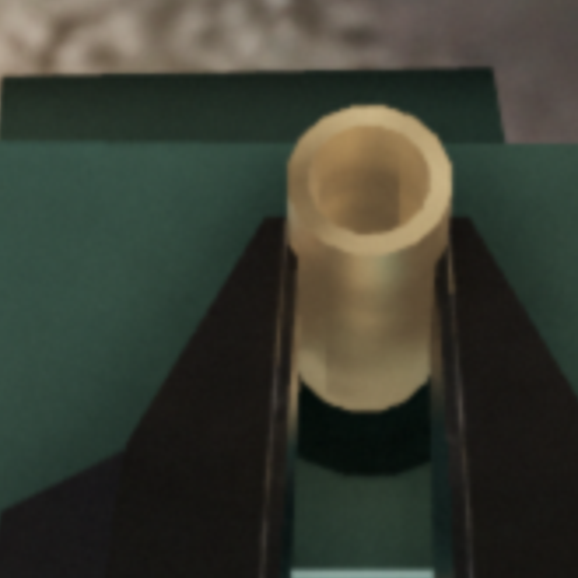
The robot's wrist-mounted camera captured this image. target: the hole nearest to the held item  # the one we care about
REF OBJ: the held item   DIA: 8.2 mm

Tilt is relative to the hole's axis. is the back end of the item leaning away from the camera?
no
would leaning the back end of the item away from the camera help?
yes
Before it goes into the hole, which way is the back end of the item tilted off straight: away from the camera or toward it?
The back end is tilted 9° toward the camera.
